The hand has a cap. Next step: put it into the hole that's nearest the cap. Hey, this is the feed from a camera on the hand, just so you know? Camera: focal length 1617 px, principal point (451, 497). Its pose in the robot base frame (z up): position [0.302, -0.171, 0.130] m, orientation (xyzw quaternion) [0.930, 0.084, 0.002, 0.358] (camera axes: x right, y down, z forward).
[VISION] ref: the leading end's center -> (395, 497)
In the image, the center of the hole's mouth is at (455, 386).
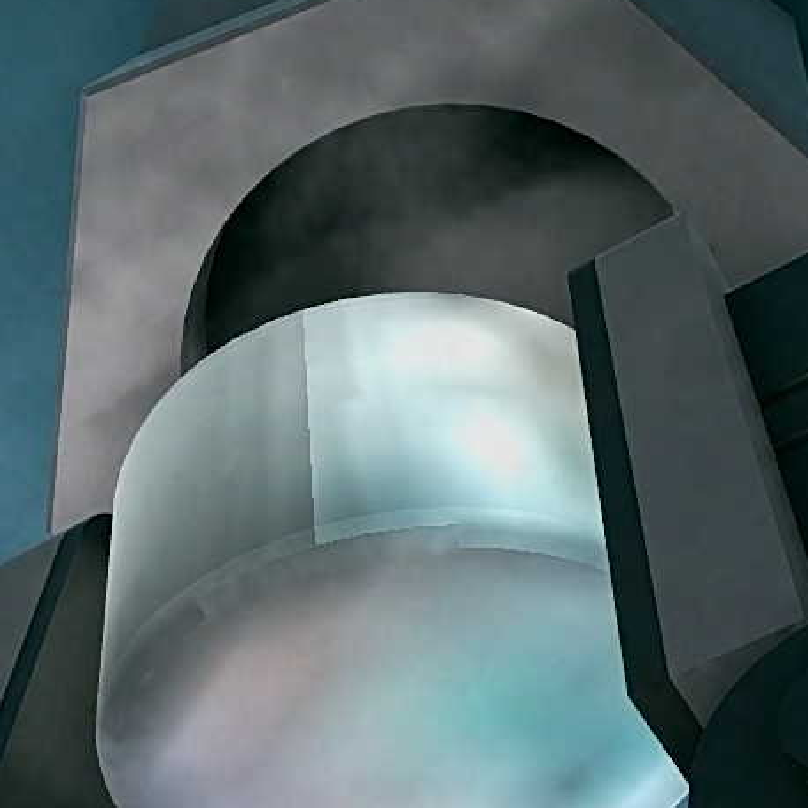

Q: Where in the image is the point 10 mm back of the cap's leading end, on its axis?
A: (412, 629)
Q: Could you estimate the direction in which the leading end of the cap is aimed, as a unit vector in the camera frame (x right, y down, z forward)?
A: [-0.12, -0.71, 0.70]
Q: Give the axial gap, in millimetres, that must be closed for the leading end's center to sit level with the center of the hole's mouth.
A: 12.8 mm
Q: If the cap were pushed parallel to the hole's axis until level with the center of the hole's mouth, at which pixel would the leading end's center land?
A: (400, 426)
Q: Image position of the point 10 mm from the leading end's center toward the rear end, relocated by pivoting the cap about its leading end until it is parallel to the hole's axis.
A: (389, 566)
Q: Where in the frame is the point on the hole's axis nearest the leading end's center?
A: (457, 452)
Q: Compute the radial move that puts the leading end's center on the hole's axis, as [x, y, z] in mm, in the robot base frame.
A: [3.1, 3.1, -1.2]
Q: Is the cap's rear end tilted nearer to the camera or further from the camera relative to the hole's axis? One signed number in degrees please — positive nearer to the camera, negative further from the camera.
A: -24
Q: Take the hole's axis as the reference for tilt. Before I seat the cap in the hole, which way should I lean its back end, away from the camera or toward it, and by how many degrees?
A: Toward the camera, by 24 degrees.
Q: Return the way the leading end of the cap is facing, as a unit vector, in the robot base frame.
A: [-0.18, 0.04, -0.98]
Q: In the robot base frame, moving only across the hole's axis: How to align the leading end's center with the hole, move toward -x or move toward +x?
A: +x
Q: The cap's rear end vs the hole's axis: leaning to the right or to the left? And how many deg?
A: 7° right
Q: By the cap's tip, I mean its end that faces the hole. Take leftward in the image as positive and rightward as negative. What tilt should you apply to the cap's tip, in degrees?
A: -7°
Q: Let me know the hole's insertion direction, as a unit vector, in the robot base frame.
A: [0.00, -0.36, -0.93]
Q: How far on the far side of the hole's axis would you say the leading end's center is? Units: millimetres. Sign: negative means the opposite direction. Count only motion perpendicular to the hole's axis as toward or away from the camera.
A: 2.9
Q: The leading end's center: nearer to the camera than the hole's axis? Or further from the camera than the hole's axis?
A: Further
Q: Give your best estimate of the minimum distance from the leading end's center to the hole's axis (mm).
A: 4.5
